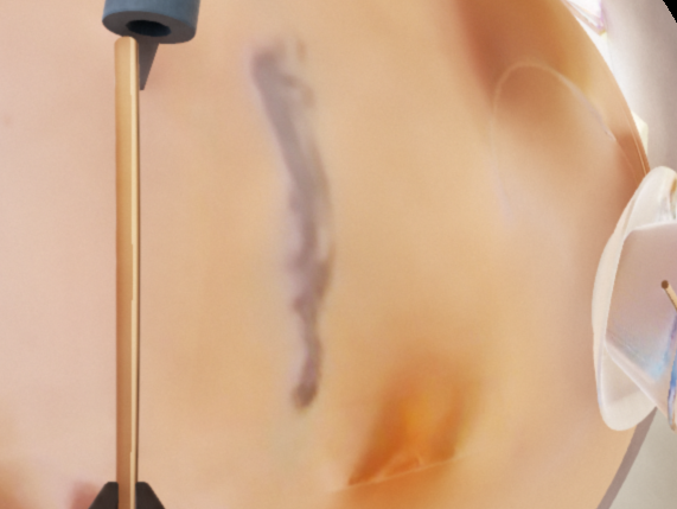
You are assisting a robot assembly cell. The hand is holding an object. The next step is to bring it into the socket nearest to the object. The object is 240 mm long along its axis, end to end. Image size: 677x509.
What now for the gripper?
Swing the object's tail end 8° to the left and 11° further from the camera, pivoting on its leading end. Move the object 4.6 mm to the right and 6.2 mm nearer to the camera. Then guide it straight in.
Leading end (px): x=126, y=40
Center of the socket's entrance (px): x=148, y=28
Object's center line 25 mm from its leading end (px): x=127, y=134
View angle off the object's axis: 60°
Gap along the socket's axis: 1.8 mm
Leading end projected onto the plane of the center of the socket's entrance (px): x=127, y=34
